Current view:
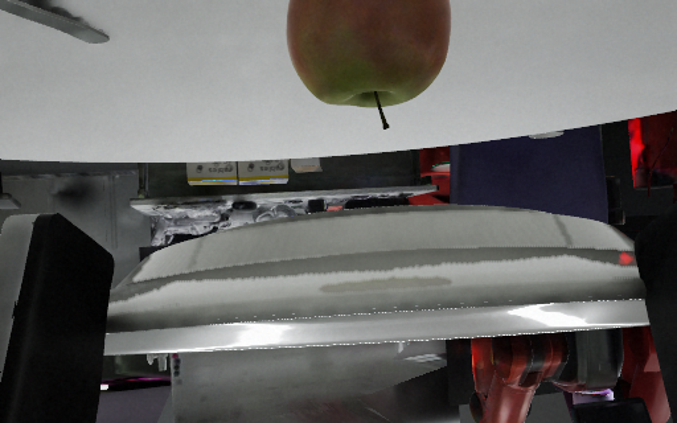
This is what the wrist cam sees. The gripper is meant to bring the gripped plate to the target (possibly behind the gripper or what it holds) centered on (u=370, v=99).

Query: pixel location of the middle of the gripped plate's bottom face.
[374, 252]

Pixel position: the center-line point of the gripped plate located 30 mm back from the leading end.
[380, 334]

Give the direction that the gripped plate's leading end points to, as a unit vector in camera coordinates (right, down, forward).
[-0.05, -0.97, 0.24]

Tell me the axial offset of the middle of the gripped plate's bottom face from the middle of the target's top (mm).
62.5 mm

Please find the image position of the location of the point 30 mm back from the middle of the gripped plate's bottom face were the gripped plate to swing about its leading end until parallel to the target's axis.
[380, 333]

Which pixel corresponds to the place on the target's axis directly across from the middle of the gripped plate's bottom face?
[381, 249]

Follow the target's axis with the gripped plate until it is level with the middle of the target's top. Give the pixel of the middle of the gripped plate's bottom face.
[362, 86]

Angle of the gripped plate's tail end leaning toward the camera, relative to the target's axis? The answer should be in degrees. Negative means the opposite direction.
12

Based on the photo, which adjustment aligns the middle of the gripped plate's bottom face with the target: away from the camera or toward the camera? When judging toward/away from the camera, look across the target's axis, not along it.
away
